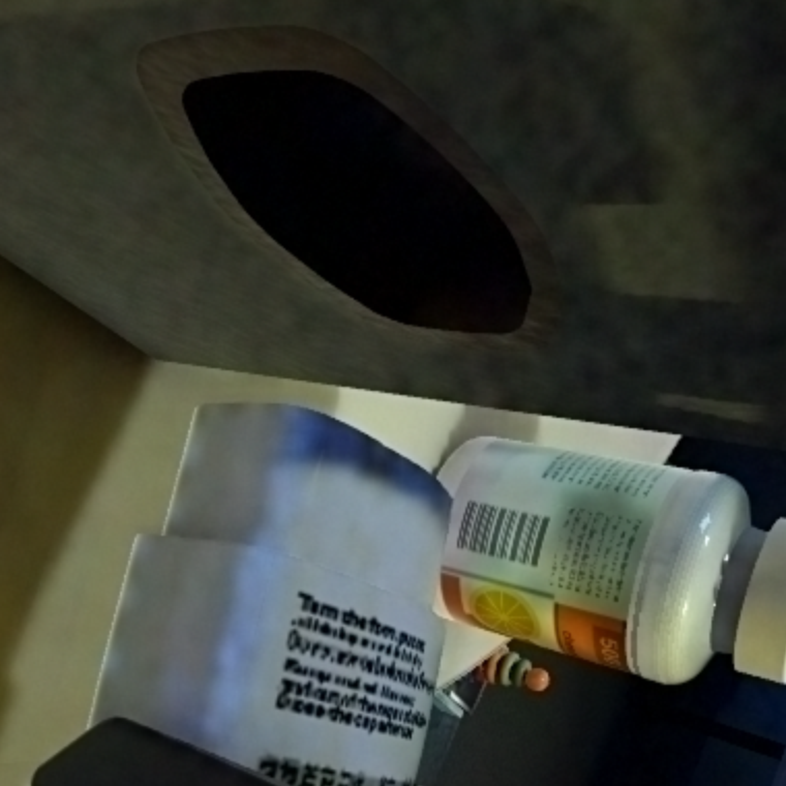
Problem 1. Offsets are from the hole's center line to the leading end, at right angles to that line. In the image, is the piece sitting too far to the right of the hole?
Yes
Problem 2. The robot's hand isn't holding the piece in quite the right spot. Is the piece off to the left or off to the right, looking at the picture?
It's off to the right.
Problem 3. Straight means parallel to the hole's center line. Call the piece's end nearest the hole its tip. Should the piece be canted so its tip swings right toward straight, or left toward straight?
Right
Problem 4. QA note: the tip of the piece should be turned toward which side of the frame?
Right
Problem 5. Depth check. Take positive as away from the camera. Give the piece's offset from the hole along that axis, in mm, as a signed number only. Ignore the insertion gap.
+25
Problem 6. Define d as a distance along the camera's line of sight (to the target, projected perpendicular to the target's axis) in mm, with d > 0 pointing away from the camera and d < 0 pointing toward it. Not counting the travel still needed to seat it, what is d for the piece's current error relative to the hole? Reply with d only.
25
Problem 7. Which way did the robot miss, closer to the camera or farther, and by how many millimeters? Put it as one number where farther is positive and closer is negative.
+25 mm
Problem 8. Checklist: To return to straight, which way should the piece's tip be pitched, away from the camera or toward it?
The tip should be pitched 4.5° toward the camera.
